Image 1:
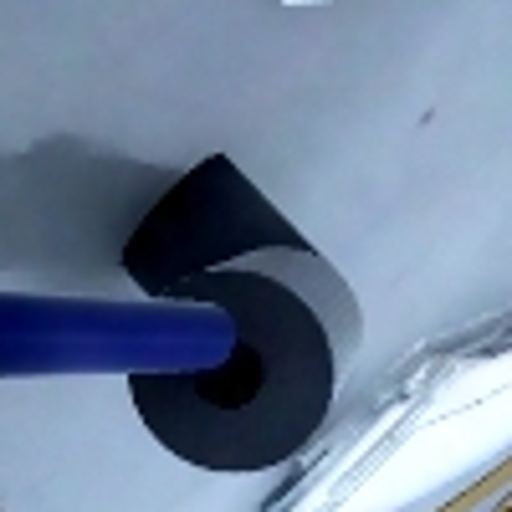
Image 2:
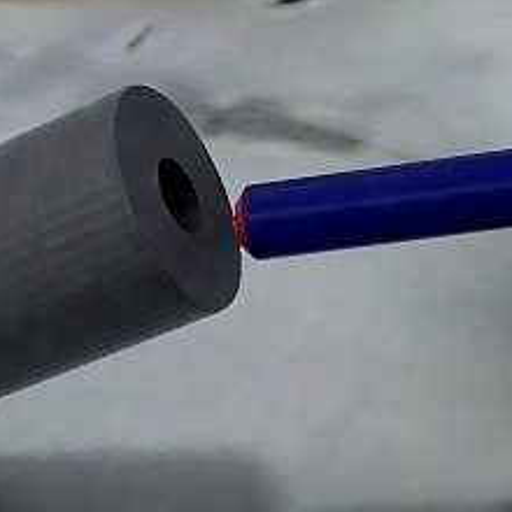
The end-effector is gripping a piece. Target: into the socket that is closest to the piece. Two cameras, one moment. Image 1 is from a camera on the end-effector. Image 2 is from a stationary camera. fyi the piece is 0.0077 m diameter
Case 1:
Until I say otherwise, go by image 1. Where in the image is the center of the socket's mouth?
[227, 373]
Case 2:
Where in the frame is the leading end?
[213, 336]
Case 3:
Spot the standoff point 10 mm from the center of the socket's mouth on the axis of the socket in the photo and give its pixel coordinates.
[209, 388]
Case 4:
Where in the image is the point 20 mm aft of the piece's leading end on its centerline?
[116, 335]
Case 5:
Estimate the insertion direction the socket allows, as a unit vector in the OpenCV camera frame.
[0.36, -0.17, 0.92]
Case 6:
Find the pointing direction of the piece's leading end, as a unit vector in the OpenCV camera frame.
[0.62, -0.03, 0.79]
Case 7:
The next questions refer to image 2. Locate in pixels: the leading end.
[234, 225]
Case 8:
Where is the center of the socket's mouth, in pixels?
[180, 195]
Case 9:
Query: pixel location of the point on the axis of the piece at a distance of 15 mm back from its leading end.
[383, 205]
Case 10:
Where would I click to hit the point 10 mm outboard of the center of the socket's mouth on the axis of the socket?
[265, 160]
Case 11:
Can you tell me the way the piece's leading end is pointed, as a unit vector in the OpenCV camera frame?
[-0.97, 0.14, 0.21]
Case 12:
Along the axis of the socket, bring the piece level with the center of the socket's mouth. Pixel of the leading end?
[191, 242]
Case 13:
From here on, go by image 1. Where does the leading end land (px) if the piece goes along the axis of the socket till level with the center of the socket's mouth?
[222, 330]
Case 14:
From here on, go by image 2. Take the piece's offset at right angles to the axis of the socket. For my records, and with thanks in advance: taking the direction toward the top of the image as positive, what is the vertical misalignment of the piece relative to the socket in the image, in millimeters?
-4.8 mm
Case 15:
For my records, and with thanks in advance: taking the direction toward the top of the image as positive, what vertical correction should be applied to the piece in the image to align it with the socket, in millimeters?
+4.8 mm
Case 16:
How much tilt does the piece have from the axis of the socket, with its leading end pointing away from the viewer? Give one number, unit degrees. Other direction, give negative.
-12
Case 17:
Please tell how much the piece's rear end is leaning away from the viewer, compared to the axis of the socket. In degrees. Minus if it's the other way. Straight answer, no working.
12
